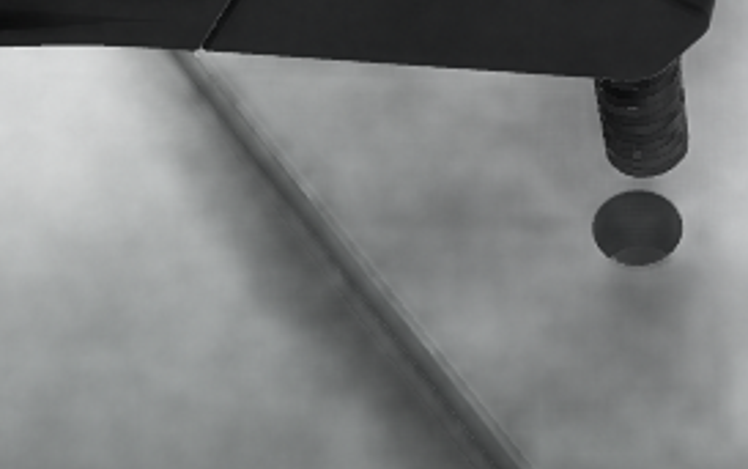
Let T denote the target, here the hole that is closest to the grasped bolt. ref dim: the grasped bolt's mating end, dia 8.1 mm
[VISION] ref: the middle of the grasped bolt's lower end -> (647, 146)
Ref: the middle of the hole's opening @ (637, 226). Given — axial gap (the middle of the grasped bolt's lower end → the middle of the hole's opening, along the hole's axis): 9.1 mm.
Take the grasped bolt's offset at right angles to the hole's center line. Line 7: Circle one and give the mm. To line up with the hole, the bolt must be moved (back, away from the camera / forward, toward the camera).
Forward, toward the camera, 3.1 mm
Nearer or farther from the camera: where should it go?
nearer
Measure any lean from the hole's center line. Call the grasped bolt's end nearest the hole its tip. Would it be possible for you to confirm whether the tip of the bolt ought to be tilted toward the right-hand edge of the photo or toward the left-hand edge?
It ought to be tilted toward the left-hand edge.
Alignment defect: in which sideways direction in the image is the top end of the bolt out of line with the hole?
Left
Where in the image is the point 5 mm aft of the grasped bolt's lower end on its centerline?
(643, 113)
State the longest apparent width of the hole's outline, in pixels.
89 px
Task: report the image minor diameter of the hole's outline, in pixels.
73 px
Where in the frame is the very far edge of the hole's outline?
(635, 190)
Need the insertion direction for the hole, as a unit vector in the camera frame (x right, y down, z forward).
[0.05, 0.67, 0.74]
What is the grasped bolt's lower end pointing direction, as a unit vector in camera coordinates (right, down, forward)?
[0.11, 0.68, 0.73]
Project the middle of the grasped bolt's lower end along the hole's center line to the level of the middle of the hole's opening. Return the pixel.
(650, 200)
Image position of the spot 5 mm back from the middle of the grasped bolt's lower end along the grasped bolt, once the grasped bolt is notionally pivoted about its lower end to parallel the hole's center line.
(646, 113)
